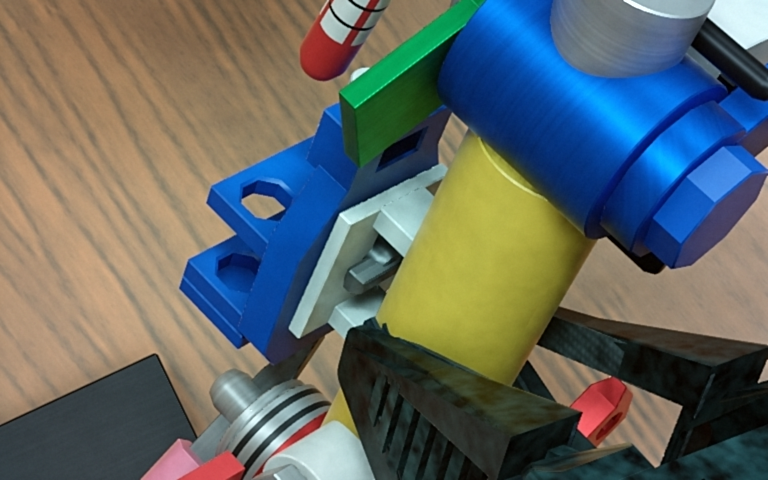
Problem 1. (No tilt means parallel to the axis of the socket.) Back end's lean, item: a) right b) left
a
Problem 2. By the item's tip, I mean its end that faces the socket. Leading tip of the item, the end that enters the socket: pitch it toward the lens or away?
Toward the lens
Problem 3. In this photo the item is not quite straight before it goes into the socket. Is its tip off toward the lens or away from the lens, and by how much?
Away from the lens, 6°
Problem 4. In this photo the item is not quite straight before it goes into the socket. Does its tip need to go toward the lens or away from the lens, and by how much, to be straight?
Toward the lens, 6°
